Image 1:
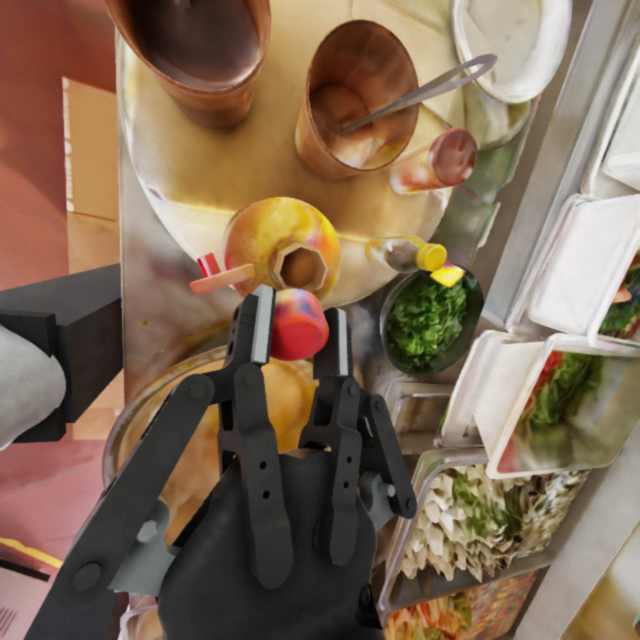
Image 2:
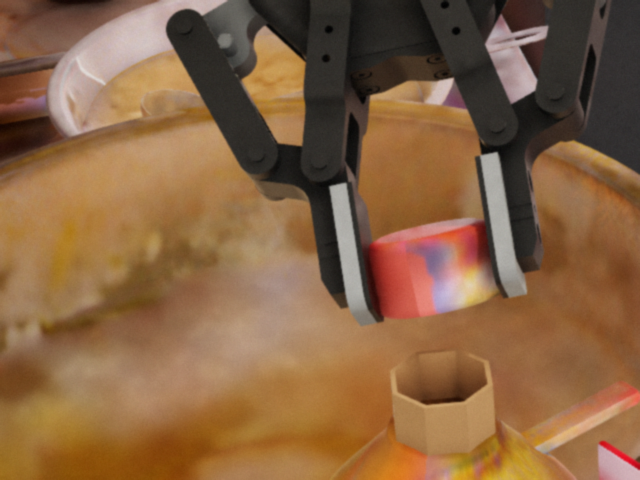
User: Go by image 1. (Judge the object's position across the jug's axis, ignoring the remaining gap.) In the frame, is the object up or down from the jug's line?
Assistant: It's down from the line in the frame.
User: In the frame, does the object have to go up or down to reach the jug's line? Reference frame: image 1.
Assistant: It has to go up in the frame.
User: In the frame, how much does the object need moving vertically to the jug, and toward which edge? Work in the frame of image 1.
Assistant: 21.6 mm, toward the top edge
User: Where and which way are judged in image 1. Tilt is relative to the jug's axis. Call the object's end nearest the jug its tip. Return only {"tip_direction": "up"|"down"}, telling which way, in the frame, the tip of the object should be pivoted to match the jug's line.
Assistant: {"tip_direction": "down"}
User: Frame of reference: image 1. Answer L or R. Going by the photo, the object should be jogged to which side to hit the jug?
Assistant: R
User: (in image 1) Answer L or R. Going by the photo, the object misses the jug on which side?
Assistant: L
